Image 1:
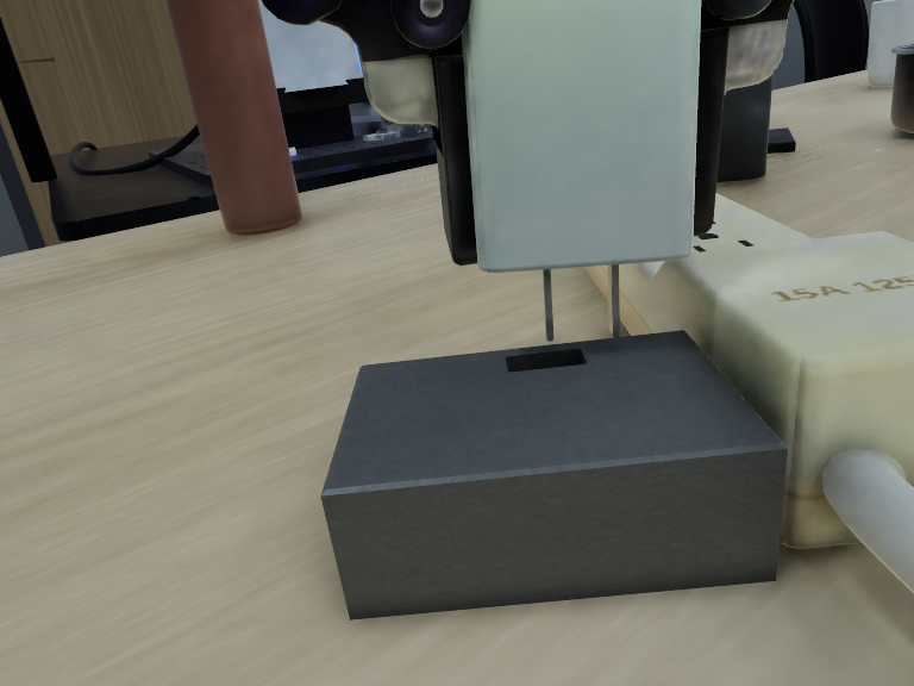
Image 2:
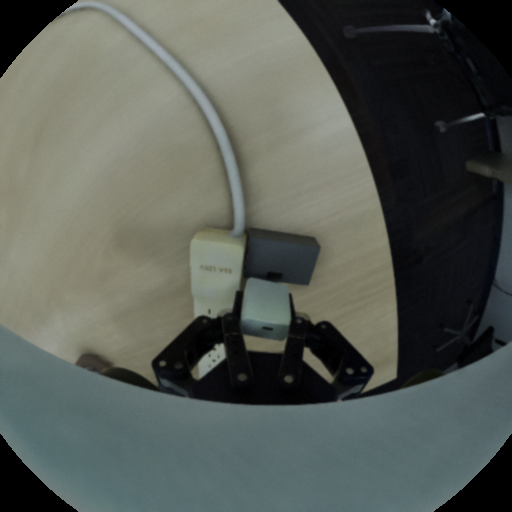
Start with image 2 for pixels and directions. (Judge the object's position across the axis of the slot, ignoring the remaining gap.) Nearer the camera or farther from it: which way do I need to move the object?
Nearer the camera.

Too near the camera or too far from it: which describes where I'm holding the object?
Too far from it.

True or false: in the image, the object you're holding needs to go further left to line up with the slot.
False

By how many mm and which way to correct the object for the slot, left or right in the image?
8.4 mm right

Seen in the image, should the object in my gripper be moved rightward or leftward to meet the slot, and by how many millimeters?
Rightward, 8.4 mm

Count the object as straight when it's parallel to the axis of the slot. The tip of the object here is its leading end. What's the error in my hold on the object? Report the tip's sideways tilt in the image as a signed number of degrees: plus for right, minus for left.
2°

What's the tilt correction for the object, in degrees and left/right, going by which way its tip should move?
2° left

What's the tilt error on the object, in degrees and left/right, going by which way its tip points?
2° right

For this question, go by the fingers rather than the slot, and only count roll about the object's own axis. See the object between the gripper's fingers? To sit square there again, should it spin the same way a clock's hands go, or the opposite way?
It should spin the opposite way to a clock's hands, by 12°.

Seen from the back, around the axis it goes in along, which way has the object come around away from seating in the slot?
Clockwise

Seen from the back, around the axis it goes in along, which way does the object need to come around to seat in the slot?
Counterclockwise

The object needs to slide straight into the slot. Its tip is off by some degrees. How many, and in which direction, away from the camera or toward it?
5 degrees, toward the camera.
